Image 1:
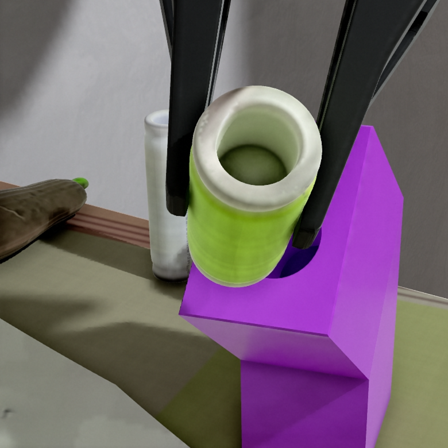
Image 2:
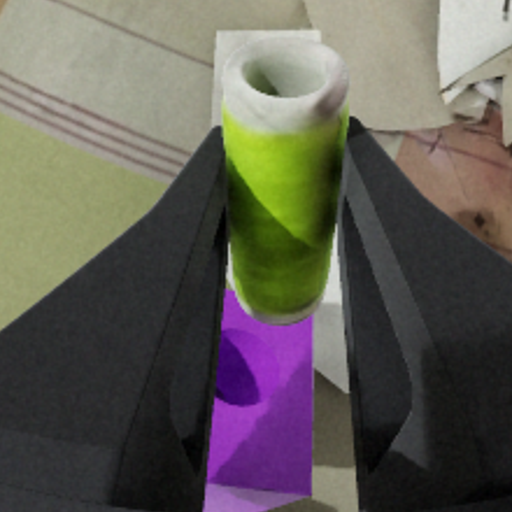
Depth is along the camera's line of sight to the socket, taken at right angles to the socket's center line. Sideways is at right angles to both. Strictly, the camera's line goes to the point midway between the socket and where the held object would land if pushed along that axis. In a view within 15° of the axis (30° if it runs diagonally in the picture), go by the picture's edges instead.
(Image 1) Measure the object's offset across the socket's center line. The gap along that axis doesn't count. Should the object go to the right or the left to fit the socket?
It should go to the right.
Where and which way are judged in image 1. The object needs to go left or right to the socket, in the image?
Right
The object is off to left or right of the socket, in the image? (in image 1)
Left
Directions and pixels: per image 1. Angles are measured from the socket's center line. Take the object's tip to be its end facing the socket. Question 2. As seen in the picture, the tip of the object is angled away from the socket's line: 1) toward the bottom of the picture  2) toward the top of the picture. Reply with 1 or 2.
2
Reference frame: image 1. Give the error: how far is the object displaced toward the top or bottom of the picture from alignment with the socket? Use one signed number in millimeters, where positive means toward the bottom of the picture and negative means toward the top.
+10.4 mm
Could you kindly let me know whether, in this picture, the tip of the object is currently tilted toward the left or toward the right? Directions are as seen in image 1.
The tip is tilted toward the left.
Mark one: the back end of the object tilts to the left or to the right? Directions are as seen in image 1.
right
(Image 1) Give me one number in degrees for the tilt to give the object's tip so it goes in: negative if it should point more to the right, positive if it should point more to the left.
-22°
